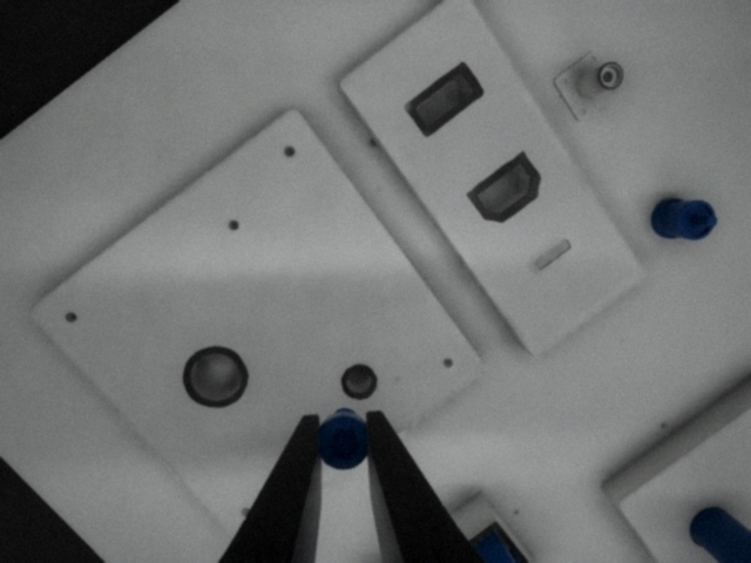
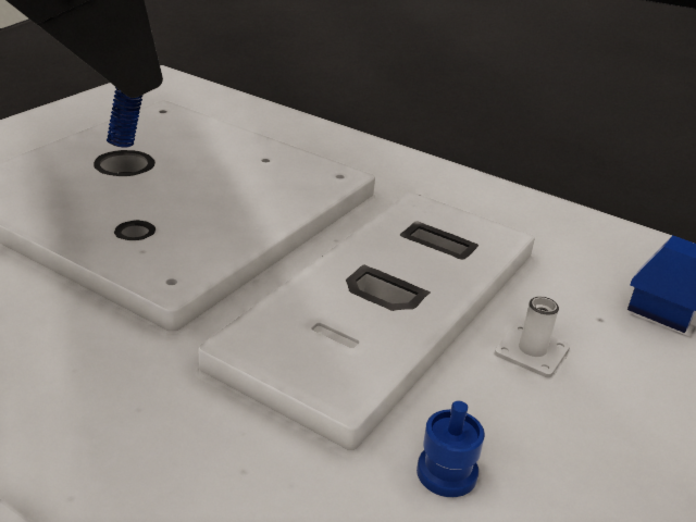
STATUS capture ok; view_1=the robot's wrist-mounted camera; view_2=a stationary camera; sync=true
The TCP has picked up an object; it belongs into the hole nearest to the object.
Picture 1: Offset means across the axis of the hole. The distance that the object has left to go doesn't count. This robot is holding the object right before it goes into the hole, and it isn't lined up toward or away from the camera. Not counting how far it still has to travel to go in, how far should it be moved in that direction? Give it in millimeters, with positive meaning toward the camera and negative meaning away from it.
+1.4 mm

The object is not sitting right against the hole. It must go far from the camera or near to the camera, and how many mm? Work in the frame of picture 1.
Near to the camera, by 1.4 mm.

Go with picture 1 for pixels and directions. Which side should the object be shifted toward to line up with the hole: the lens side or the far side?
the lens side

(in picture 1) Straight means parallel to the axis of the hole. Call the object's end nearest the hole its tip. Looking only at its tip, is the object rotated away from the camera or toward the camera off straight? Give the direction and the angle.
Away from the camera, 14°

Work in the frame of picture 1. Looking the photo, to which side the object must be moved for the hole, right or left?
Right
